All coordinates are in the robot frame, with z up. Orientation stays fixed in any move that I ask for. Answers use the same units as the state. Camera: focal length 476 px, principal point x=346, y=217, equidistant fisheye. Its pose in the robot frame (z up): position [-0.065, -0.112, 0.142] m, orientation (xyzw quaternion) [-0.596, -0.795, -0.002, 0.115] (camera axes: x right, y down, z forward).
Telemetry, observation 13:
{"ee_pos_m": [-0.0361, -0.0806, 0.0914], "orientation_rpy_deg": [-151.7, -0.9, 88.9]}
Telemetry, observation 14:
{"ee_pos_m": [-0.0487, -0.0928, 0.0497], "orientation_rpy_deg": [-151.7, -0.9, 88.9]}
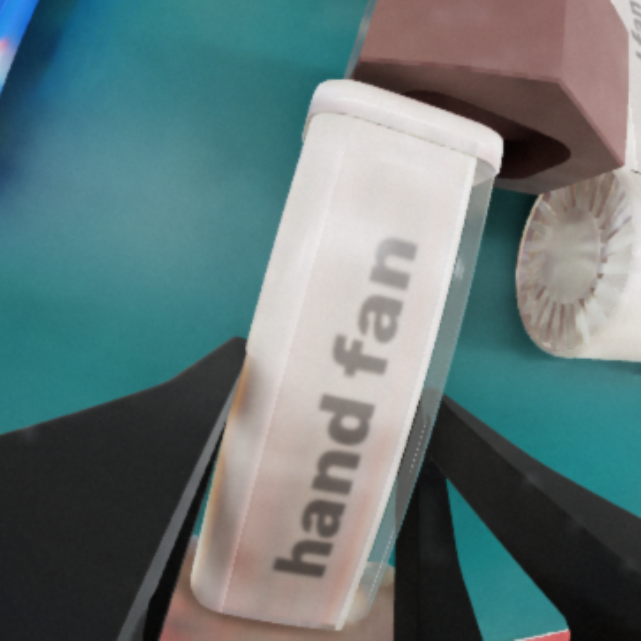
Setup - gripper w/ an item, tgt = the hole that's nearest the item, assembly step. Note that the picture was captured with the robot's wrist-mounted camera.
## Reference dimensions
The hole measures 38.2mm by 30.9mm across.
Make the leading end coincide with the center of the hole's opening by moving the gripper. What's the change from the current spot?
[-0.0023, 0.0152, -0.0001]

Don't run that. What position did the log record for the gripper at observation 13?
[-0.0361, -0.0806, 0.0914]
